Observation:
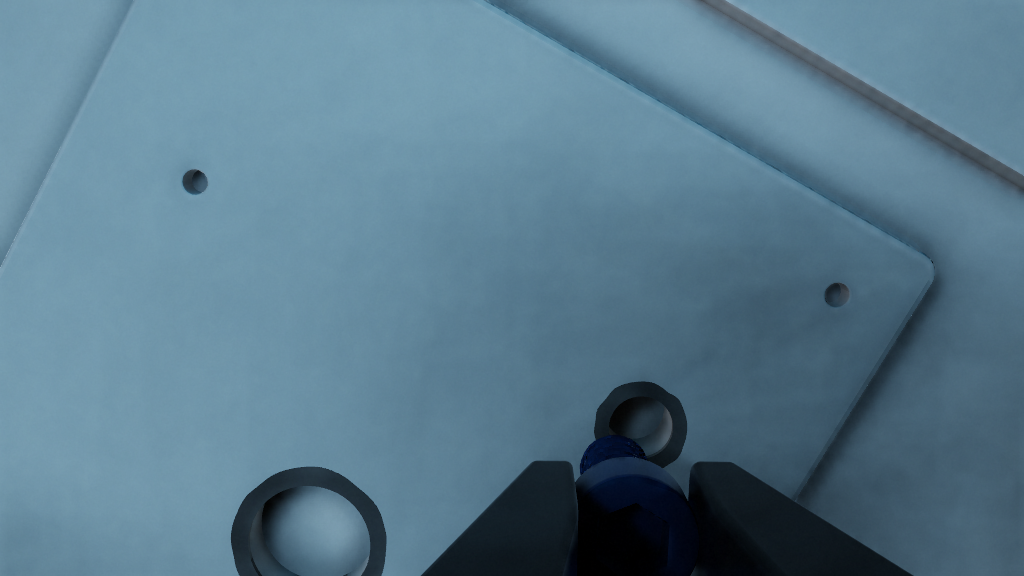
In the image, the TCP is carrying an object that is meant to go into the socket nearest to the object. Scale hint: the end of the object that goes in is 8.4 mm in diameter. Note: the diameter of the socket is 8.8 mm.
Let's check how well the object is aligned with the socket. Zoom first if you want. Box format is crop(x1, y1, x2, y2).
crop(400, 286, 690, 576)
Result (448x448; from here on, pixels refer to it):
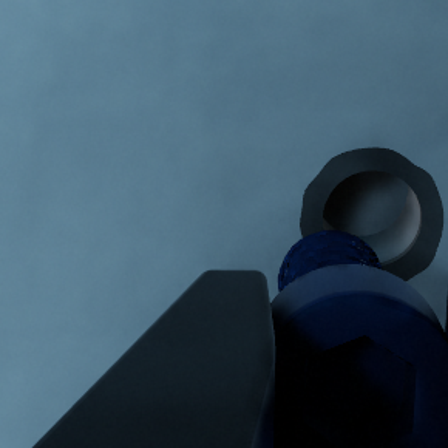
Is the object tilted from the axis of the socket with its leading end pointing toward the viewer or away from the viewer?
Away
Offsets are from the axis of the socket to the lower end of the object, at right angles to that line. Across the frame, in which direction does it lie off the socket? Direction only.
left
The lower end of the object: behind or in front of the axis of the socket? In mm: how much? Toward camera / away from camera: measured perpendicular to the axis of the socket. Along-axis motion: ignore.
2.0 mm in front
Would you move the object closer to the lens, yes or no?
No
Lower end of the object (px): (330, 280)
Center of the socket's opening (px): (372, 218)
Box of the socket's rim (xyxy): [323, 171, 421, 265]
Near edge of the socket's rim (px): (356, 172)
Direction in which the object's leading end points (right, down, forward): [0.03, -0.07, 1.00]
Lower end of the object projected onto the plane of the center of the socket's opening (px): (312, 215)
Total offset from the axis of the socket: 5.3 mm
